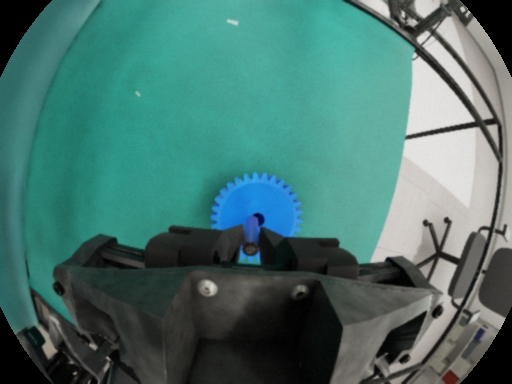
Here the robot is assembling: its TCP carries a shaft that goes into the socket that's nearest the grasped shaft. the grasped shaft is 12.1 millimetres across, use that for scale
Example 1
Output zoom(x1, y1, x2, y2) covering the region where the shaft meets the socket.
zoom(210, 190, 310, 290)
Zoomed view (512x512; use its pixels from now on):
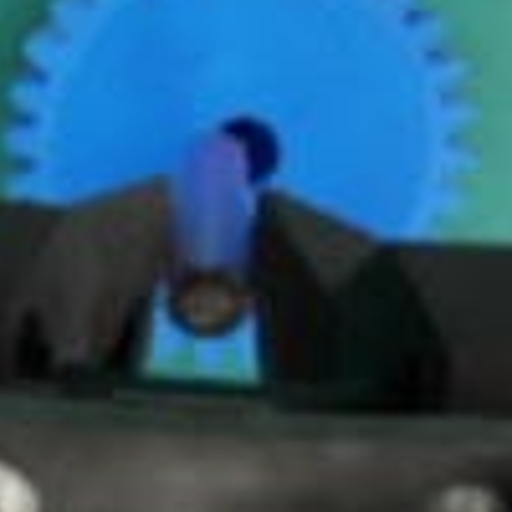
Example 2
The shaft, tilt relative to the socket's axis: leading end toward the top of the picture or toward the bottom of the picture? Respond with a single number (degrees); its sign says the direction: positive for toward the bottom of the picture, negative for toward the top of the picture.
-9
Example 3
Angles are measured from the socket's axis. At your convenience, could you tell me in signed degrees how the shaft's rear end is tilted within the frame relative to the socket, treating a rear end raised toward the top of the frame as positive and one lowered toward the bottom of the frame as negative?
-9°
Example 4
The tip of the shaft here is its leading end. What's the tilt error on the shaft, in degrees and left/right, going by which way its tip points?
4° right
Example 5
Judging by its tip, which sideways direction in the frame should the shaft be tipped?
Left
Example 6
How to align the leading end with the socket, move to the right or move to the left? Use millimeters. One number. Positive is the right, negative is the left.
+6.5
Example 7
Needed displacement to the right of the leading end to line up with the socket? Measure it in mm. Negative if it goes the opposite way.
+6.5
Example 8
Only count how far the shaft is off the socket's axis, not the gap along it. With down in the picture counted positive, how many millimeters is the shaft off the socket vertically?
-2.2 mm
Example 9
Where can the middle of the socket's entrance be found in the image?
(243, 153)
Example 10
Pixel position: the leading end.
(214, 159)
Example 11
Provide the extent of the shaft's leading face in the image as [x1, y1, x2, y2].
[182, 129, 246, 189]
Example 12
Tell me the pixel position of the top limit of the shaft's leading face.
(214, 129)
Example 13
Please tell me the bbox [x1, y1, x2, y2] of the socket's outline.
[208, 119, 277, 186]
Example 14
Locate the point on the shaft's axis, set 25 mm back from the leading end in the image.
(211, 216)
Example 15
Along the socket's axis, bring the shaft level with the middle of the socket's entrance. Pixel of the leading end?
(210, 143)
